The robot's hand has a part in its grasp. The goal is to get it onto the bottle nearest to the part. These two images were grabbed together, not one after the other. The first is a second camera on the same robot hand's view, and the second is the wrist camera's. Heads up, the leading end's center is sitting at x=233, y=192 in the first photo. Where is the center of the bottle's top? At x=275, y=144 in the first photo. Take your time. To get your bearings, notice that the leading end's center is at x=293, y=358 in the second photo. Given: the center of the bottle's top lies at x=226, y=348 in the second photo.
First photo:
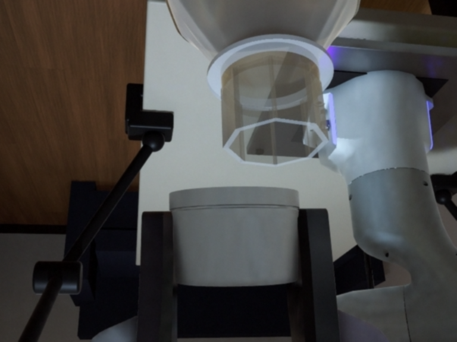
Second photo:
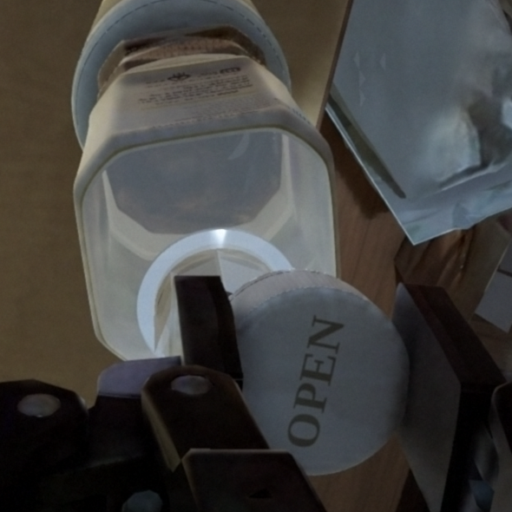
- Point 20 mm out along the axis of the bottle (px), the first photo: x=281, y=222
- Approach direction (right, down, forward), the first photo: [-0.03, -0.91, 0.42]
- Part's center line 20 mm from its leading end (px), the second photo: x=314, y=380
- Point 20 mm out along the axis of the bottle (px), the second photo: x=235, y=398
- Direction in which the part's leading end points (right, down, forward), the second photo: [0.04, -0.13, 0.99]
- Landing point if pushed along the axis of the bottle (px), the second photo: x=285, y=332
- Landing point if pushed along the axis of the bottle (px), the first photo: x=232, y=152
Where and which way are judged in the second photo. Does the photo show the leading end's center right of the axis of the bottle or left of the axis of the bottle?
Right
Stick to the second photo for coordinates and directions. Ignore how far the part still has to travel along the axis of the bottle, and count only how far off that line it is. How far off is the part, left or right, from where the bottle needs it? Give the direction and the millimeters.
11.0 mm right
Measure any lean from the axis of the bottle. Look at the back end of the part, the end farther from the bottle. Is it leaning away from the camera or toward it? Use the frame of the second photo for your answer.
Toward it
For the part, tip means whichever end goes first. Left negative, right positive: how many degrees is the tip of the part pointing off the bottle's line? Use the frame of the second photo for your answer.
-5°
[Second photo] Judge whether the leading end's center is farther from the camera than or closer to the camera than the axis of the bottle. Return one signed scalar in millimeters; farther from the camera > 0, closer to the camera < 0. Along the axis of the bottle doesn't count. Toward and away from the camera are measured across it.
-0.3
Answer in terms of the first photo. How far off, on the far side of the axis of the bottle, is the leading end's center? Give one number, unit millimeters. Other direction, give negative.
2.5
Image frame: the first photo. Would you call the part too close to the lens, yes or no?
No
